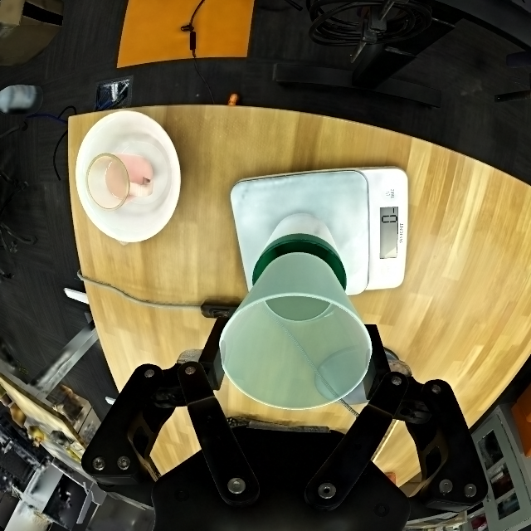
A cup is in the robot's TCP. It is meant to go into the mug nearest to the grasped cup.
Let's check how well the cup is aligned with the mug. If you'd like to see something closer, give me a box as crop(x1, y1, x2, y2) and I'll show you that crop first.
crop(150, 180, 390, 420)
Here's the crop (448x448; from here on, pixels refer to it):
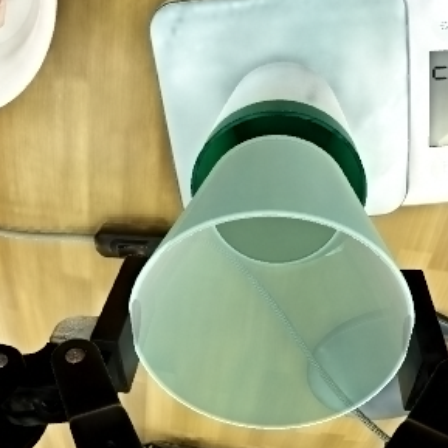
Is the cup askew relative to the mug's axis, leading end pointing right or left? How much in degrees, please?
left, 0.8°
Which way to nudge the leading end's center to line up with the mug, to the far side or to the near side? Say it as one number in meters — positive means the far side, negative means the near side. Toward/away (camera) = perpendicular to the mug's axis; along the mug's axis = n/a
0.0010
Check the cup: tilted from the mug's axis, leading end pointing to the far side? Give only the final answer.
yes
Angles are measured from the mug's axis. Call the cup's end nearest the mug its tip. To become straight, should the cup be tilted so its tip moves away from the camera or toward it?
It should be tilted so its tip moves toward the camera.
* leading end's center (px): (276, 202)
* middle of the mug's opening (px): (278, 195)
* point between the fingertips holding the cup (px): (274, 271)
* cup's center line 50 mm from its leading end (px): (273, 272)
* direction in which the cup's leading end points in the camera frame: [0.13, -0.36, 0.92]
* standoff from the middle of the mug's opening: 0.0080 m
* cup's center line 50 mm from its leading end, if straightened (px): (270, 281)
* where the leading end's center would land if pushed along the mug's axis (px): (277, 193)
